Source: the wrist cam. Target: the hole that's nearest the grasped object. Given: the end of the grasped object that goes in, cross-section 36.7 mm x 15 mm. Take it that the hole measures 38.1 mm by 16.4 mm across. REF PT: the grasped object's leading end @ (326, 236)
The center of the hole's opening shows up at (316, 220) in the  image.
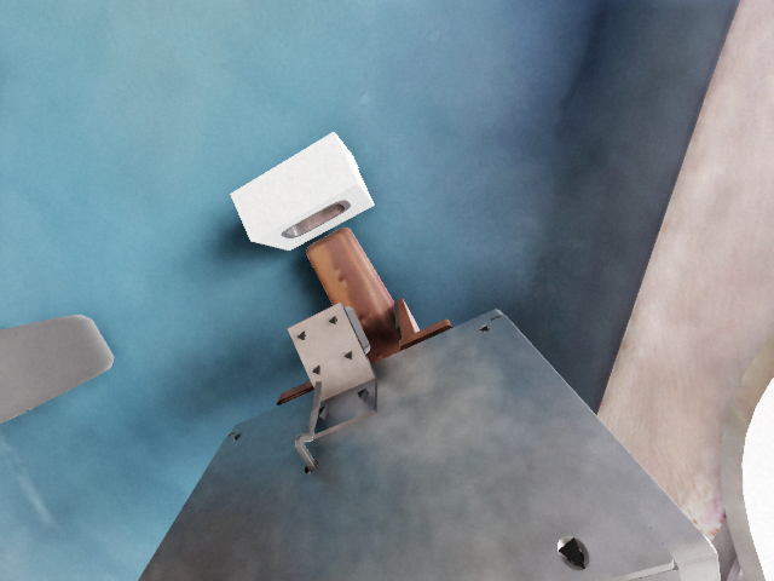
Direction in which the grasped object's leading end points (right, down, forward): [-0.47, -0.87, -0.15]
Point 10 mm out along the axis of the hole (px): (322, 235)
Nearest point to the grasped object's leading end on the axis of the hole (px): (318, 225)
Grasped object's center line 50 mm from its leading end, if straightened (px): (355, 301)
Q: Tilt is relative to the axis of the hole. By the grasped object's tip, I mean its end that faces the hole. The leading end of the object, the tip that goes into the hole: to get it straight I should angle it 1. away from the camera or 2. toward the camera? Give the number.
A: 1
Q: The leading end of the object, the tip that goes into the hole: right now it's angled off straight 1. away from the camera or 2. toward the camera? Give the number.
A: 2
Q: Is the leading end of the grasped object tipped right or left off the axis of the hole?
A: Left
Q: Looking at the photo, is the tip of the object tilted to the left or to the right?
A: To the left.
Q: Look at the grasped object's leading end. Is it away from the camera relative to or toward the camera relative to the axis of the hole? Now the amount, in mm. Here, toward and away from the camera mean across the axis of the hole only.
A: Away, 25.5 mm
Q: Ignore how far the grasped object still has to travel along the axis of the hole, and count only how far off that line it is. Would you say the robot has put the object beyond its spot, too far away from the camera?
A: Yes
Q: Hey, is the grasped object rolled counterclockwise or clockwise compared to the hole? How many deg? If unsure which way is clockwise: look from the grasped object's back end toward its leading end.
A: Clockwise, 2°
